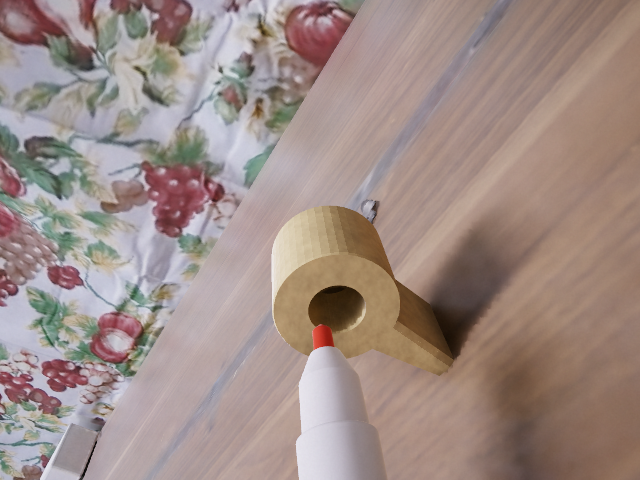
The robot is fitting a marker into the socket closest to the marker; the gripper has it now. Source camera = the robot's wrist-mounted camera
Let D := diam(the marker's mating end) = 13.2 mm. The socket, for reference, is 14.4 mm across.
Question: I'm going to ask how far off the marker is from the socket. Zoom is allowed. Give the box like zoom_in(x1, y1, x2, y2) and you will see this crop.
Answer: zoom_in(190, 130, 540, 480)
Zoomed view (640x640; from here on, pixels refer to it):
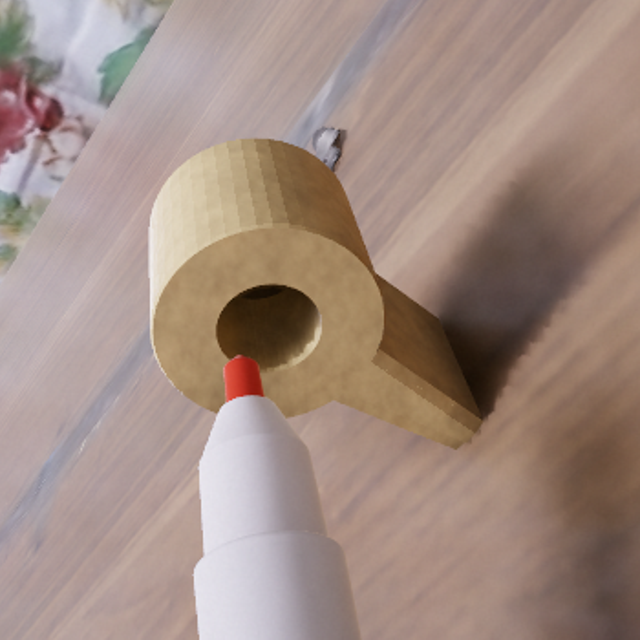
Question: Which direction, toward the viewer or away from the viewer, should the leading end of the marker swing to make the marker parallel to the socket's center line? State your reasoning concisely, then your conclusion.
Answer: If it were straight, the marker would be seen about 36° from end-on
It's seen about 56° from end-on
Its rear end leans 56 - 36 = 20° away from the viewer, so its leading end points toward the viewer
Answer: away
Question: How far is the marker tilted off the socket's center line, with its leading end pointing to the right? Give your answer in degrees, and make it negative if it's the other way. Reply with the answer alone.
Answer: 0
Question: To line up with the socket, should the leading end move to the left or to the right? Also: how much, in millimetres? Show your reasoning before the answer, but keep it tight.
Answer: Leading end at (239, 354), socket at (269, 329)
Gap along the axis ≈ 9.6 mm
Pushed straight in, it lands at (233, 311)
Its miss has a component of 32.6 px to the left
Scale that way ≈ 7.45 px/mm
Offset = 32.6 / 7.45 = 4.4 mm
Answer: right, 4.4 mm
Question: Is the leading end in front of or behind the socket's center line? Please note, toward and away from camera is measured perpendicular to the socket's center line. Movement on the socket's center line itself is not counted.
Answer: in front
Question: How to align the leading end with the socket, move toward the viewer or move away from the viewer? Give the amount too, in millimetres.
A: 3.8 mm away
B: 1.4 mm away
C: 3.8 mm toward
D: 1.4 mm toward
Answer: A
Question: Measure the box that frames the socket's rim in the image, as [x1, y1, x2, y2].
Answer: [215, 284, 321, 372]
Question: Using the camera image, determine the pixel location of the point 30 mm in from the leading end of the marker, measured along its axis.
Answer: (273, 590)
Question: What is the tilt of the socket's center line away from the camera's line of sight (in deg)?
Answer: 35°
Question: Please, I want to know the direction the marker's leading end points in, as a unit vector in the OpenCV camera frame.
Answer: [-0.12, -0.73, 0.67]
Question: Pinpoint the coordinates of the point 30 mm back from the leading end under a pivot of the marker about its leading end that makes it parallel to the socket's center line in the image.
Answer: (262, 533)
